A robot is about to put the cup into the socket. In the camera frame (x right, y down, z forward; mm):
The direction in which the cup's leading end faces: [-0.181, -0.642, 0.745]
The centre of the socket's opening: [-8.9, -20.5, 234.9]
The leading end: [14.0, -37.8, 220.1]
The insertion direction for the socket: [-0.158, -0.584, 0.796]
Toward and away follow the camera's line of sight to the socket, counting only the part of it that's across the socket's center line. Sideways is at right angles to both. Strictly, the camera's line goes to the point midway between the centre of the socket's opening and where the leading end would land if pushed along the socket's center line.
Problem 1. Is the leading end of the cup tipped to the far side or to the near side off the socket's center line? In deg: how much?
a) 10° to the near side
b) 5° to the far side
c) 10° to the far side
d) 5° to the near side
d
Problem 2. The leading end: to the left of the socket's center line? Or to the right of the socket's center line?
right
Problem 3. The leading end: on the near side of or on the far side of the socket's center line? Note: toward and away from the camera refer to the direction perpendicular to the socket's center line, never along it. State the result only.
near side
